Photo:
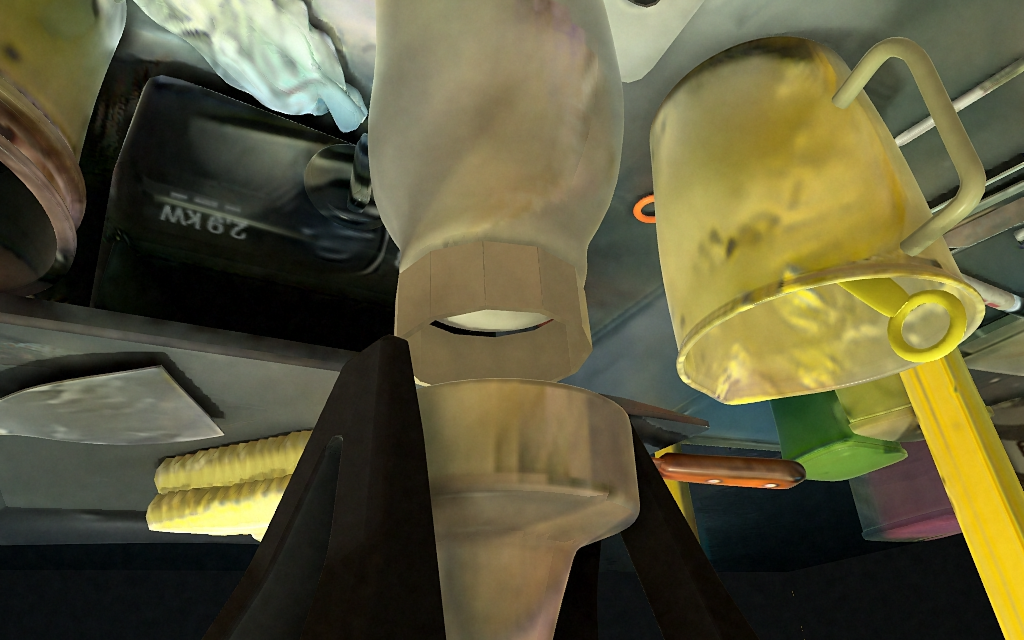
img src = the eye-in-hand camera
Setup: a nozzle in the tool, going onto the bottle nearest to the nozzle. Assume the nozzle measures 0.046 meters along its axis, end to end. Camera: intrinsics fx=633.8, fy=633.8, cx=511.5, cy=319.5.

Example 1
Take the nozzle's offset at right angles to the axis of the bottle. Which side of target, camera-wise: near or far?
Near.
